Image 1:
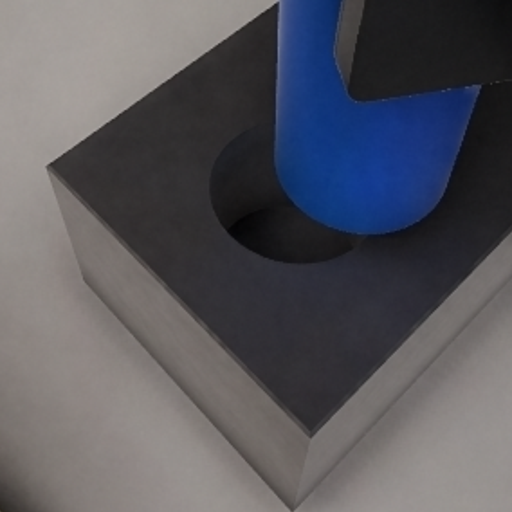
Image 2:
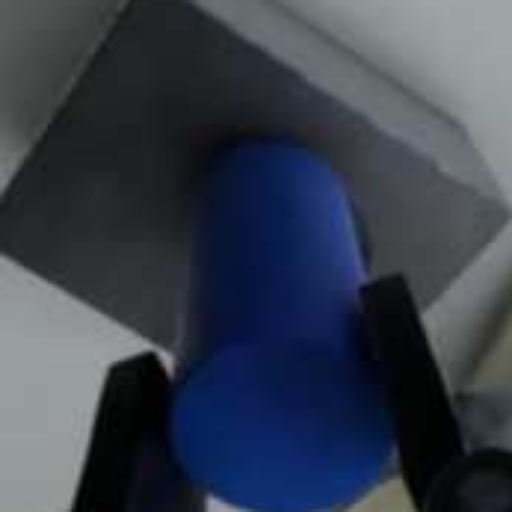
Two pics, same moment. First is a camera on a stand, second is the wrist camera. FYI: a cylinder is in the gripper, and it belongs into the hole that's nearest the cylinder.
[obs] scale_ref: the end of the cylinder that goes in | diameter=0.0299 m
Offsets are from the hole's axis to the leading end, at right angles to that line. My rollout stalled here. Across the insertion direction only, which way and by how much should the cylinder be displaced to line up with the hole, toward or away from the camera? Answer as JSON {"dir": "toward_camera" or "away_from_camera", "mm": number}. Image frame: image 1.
{"dir": "toward_camera", "mm": 5.3}
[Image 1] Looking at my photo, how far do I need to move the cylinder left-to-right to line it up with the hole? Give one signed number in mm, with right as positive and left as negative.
-10.5 mm
